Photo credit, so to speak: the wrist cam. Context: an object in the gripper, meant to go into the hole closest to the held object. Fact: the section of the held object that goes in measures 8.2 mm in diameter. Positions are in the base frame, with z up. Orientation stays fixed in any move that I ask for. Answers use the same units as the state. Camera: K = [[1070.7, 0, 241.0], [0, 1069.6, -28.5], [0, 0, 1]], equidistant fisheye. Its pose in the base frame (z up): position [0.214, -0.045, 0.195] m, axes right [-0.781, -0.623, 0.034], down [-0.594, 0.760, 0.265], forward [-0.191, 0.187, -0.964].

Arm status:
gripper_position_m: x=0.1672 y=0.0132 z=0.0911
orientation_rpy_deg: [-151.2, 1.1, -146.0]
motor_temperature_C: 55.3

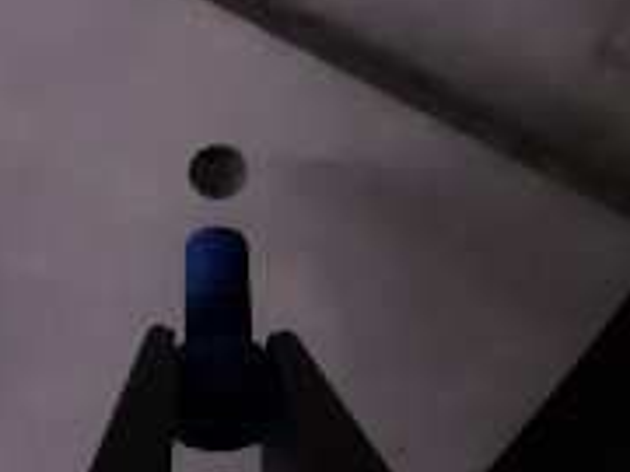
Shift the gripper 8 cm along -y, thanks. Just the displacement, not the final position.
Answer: x=0.0000 y=-0.0800 z=0.0000

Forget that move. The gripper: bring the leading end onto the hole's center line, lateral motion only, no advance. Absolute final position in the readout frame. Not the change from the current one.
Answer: x=0.1646 y=0.0154 z=0.0911
